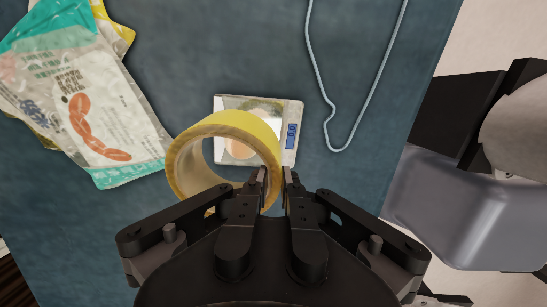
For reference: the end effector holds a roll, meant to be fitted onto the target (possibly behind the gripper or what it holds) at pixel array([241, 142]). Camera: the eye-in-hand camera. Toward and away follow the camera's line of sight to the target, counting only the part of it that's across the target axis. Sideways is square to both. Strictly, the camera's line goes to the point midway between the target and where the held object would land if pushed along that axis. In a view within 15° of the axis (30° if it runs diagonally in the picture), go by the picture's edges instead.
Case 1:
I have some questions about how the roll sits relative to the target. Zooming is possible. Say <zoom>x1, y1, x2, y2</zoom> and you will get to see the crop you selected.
<zoom>150, 90, 280, 220</zoom>
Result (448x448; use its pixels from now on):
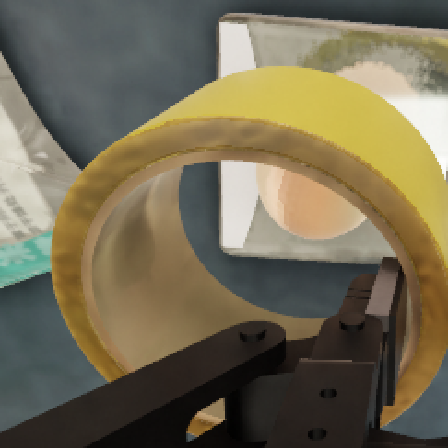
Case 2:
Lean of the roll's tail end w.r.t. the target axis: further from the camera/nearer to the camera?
further
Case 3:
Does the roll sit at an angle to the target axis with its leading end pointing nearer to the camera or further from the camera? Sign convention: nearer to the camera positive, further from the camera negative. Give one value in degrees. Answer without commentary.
7
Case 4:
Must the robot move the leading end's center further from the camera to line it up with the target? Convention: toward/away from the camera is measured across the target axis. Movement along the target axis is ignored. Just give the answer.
no
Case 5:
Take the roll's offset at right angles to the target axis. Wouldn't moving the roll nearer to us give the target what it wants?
Yes
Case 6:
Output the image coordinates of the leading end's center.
(299, 219)
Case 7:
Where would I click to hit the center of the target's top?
(316, 180)
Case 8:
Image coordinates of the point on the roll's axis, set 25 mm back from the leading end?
(280, 256)
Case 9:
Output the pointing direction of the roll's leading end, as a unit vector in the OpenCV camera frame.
[0.04, -0.44, 0.90]
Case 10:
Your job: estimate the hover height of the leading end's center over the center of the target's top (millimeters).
8
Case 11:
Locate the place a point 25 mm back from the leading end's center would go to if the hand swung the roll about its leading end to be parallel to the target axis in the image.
(285, 248)
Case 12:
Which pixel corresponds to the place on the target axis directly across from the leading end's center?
(312, 187)
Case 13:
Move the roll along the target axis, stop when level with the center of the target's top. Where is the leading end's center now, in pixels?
(304, 211)
